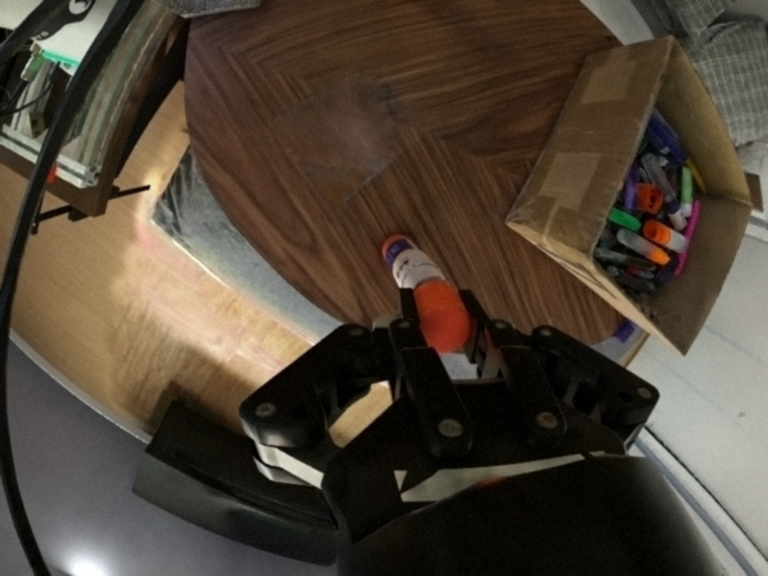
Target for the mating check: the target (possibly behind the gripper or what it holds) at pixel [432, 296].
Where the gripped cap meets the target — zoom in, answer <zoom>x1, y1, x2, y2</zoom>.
<zoom>390, 260, 490, 360</zoom>
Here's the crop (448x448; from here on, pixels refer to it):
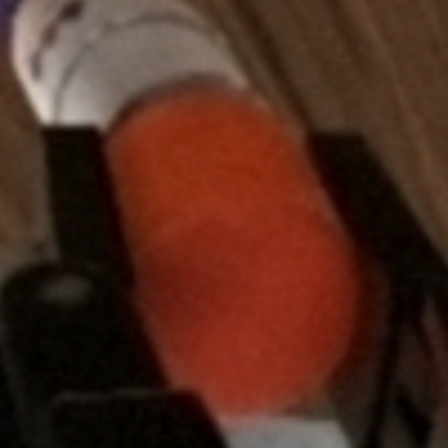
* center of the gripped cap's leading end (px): (197, 200)
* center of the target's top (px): (190, 164)
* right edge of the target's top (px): (283, 159)
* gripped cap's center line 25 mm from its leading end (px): (239, 316)
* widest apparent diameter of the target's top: 197 px
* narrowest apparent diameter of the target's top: 173 px
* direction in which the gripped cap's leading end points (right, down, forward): [-0.04, -0.42, 0.91]
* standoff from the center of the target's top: 8.9 mm

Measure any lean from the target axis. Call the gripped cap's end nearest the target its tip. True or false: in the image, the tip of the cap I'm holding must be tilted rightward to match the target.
False

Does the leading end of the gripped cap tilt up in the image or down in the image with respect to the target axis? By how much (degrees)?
up, 3°

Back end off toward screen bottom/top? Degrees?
Toward screen bottom, 3°
